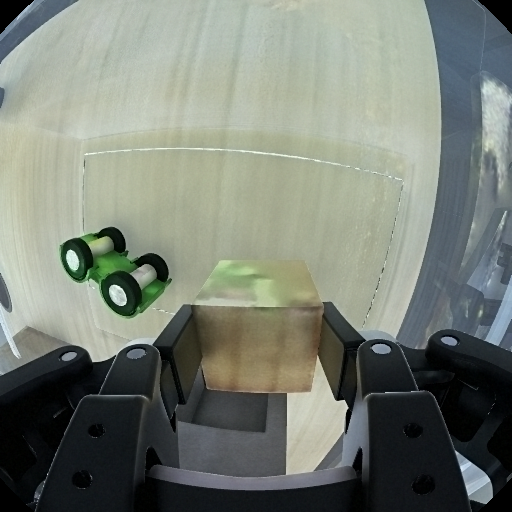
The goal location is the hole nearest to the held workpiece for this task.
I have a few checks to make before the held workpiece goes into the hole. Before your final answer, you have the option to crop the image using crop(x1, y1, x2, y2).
crop(90, 200, 400, 510)
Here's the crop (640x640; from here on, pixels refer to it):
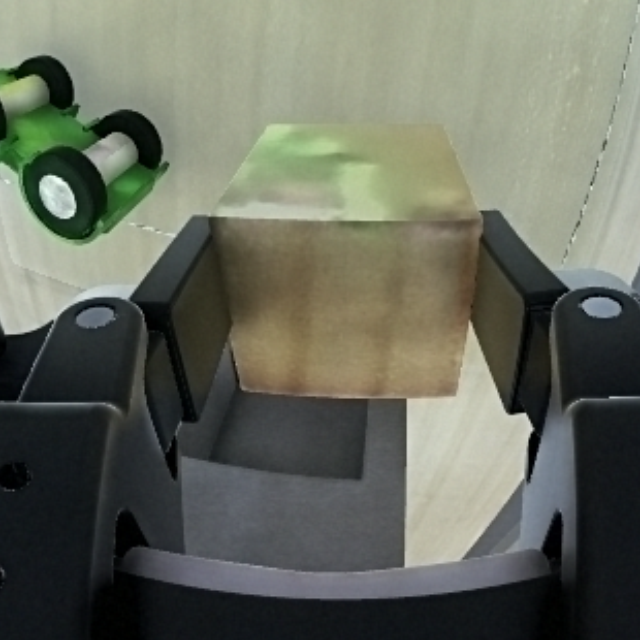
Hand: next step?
Shift the held workpiece 20.8 mm to the left and 3.0 mm toward the viewer. Then guide it straight in.
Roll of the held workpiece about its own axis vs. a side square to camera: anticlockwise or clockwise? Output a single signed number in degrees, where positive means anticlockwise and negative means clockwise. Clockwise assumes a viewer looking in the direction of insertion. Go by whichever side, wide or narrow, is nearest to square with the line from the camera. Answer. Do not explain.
-3
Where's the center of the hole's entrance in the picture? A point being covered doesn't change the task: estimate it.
[281, 395]
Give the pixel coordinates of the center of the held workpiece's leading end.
[353, 324]
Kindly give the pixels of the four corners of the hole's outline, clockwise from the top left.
[225, 328], [373, 339], [361, 480], [168, 452]
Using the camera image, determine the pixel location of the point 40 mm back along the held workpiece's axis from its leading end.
[350, 186]
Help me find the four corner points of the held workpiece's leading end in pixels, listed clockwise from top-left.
[280, 265], [435, 267], [456, 398], [240, 391]
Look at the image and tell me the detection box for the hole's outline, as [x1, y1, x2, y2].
[168, 328, 373, 480]
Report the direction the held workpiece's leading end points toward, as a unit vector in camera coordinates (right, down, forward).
[0.02, 0.96, 0.29]
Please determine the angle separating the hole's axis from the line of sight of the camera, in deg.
41°
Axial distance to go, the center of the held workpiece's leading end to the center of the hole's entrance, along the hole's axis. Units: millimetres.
23.6 mm
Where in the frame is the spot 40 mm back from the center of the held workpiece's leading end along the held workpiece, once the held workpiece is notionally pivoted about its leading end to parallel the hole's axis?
[351, 185]
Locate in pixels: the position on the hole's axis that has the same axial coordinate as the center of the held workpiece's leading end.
[272, 336]
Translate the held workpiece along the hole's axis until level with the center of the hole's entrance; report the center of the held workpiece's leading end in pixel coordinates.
[353, 383]
